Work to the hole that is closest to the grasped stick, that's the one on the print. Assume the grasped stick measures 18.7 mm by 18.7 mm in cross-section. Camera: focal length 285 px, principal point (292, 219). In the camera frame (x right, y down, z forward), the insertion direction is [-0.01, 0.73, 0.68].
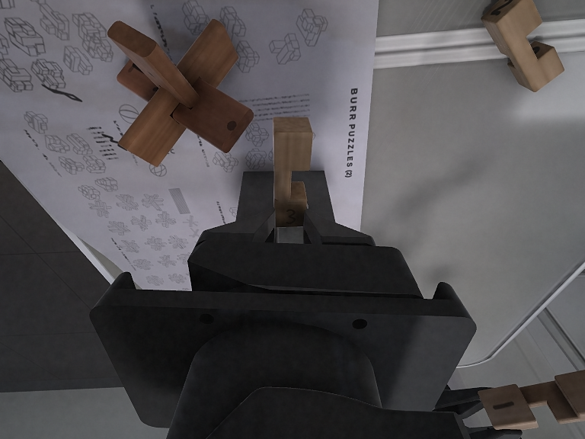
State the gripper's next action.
Twist the grasped stick 2 degrees clockwise, as seen from its back end. Shift the grasped stick 4 mm to the right and 5 mm toward the viewer. Then push it straight in.
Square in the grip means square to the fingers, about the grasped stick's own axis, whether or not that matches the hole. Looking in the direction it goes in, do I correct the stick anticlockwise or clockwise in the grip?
clockwise
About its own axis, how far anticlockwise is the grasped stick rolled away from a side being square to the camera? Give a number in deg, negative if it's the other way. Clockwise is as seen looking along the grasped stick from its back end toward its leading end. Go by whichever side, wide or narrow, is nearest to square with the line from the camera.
+6
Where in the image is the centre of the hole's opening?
(294, 238)
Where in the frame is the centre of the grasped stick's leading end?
(288, 217)
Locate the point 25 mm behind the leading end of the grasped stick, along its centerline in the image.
(290, 185)
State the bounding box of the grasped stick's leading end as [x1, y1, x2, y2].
[273, 207, 305, 228]
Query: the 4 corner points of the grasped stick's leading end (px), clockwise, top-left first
(273, 208), (301, 207), (305, 227), (274, 228)
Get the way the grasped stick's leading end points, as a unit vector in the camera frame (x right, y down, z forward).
[-0.04, 0.74, 0.67]
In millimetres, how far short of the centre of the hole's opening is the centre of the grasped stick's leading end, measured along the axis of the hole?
15 mm
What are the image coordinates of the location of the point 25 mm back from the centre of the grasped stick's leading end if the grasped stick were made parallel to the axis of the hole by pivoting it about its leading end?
(288, 185)
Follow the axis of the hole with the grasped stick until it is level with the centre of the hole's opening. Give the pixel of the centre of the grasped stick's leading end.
(288, 233)
